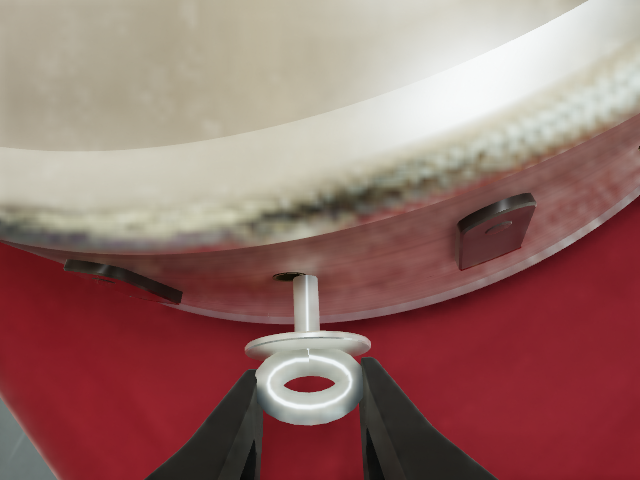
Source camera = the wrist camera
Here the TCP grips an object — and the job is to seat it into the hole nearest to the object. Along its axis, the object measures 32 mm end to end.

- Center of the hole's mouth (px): [289, 277]
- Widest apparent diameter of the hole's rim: 27 px
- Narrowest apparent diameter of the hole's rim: 7 px
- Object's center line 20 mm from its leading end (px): [308, 367]
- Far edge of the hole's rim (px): [289, 281]
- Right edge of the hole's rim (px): [303, 277]
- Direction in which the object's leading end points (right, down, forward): [-0.05, -0.92, 0.40]
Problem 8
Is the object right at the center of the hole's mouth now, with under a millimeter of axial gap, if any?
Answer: Yes
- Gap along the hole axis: 1 mm
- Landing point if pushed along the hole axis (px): [305, 274]
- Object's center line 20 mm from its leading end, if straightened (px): [309, 368]
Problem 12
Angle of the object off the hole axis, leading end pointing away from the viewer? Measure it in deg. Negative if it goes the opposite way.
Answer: 5.3
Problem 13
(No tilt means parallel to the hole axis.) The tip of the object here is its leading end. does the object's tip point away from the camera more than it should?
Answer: yes
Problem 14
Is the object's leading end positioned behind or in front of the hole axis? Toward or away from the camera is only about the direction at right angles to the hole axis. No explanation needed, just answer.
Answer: In front
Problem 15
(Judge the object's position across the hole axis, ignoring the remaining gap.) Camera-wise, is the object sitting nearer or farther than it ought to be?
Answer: nearer
